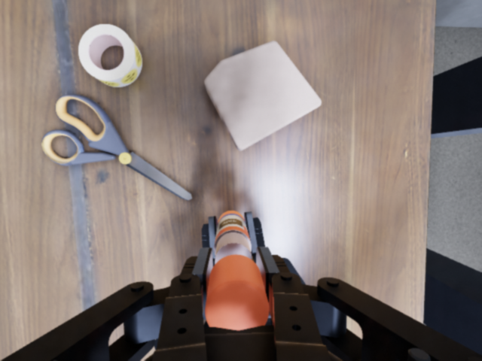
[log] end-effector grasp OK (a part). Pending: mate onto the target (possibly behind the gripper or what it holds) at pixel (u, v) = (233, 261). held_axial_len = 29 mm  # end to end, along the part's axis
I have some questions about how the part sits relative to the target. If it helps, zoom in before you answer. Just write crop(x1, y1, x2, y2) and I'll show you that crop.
crop(170, 210, 300, 340)
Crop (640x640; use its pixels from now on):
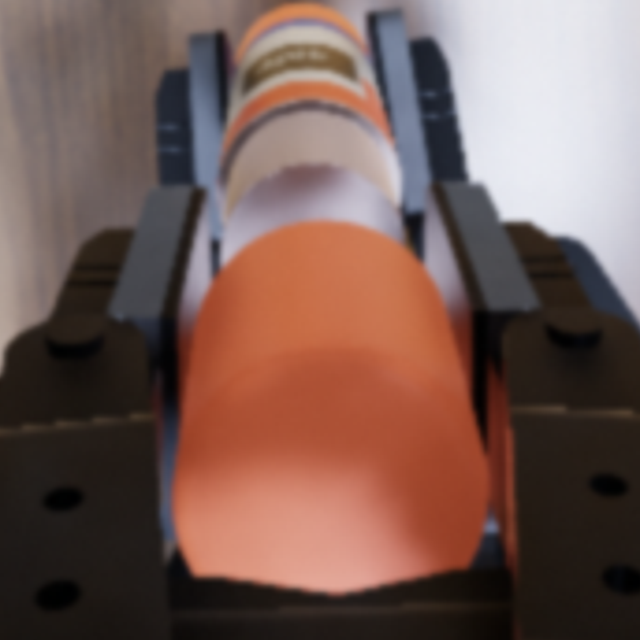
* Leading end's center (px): (322, 343)
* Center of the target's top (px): (313, 253)
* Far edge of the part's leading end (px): (329, 464)
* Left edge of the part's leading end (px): (193, 353)
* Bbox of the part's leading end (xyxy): [193, 219, 449, 465]
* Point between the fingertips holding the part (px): (318, 284)
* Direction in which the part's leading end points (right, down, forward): [-0.05, -0.08, 1.00]
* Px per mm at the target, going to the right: 7.8
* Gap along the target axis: 28.5 mm
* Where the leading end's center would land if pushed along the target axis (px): (315, 240)
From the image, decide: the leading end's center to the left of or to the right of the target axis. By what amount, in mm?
Right, 0.4 mm
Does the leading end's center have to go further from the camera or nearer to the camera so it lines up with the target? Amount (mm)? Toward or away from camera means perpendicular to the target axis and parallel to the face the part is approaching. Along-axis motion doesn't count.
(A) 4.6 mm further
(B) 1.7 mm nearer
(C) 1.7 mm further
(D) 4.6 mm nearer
C
